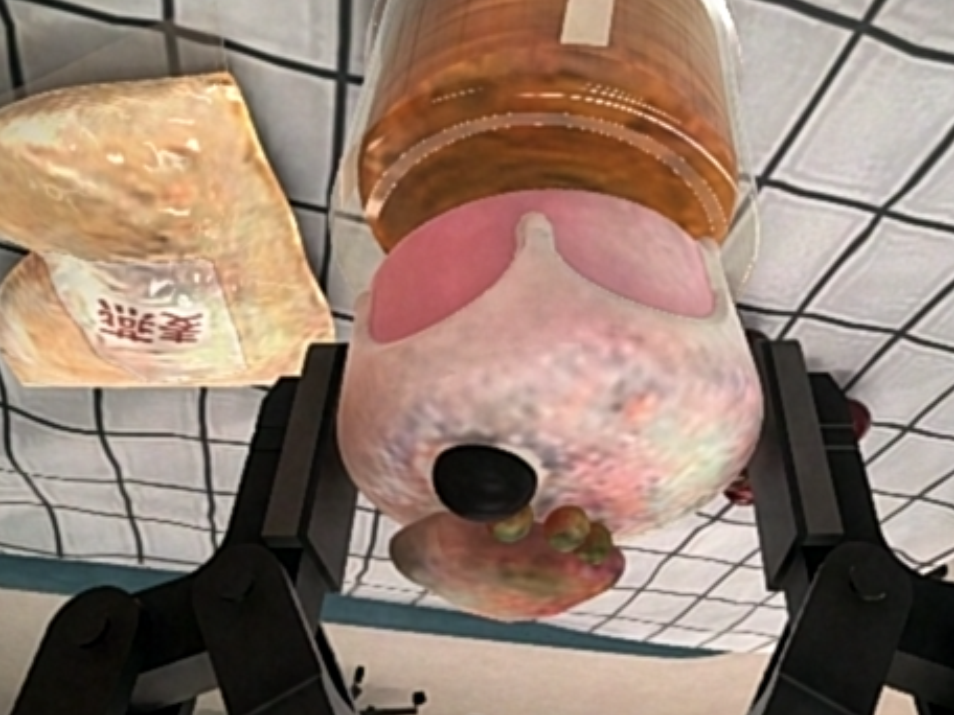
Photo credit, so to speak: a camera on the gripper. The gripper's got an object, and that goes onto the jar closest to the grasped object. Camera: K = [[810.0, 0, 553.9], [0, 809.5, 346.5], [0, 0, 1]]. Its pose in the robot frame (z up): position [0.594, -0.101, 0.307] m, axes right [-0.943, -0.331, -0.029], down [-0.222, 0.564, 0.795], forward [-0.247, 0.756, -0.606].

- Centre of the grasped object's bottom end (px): [548, 305]
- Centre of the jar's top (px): [544, 264]
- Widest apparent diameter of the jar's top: 432 px
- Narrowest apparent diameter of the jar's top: 299 px
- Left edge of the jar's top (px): [331, 254]
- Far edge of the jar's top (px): [539, 385]
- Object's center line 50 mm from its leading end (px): [571, 558]
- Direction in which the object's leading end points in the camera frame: [-0.07, -0.80, 0.59]
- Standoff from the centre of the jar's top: 6 mm
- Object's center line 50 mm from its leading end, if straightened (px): [537, 557]
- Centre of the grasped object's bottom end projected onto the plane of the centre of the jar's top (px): [549, 280]
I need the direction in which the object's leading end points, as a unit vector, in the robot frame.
[0.10, 0.02, -0.99]
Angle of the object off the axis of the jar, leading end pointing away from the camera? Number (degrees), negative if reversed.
-1
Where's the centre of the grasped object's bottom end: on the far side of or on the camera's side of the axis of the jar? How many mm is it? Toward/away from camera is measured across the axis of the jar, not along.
Far side, 4 mm
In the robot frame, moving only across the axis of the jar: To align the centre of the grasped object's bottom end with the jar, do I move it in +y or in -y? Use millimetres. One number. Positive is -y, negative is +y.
4
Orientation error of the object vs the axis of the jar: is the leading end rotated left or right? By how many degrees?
Left, 6°
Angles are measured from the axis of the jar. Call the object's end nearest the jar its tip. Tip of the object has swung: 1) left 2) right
1
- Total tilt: 6°
